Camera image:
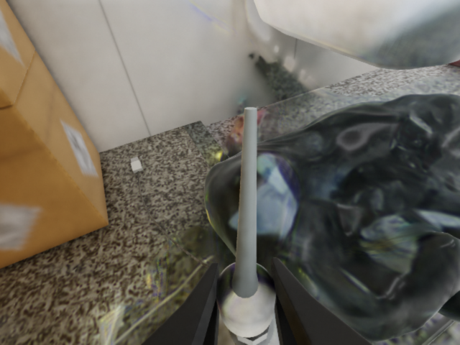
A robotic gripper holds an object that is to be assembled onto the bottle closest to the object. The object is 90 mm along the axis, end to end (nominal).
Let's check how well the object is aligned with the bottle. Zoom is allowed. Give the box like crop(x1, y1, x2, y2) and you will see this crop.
crop(180, 195, 330, 345)
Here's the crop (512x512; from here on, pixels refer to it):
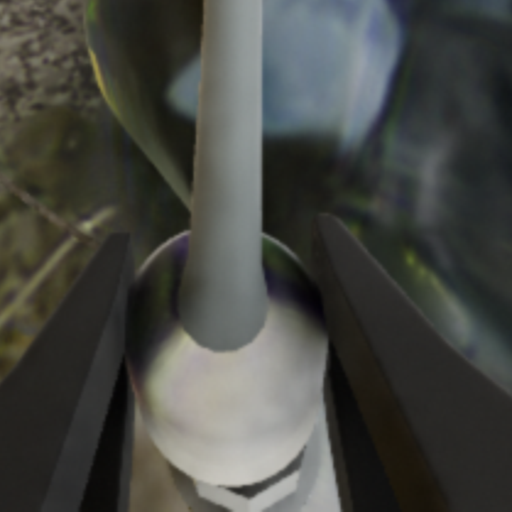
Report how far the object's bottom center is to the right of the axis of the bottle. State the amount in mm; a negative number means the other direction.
-1.8
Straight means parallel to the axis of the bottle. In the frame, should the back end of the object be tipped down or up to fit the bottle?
down
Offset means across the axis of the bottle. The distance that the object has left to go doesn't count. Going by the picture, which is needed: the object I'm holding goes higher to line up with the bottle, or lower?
lower
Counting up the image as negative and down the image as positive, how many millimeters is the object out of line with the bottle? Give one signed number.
-2.5 mm
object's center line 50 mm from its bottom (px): (215, 183)
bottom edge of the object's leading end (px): (232, 486)
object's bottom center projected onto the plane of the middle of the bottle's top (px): (228, 392)
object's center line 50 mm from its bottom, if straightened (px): (217, 213)
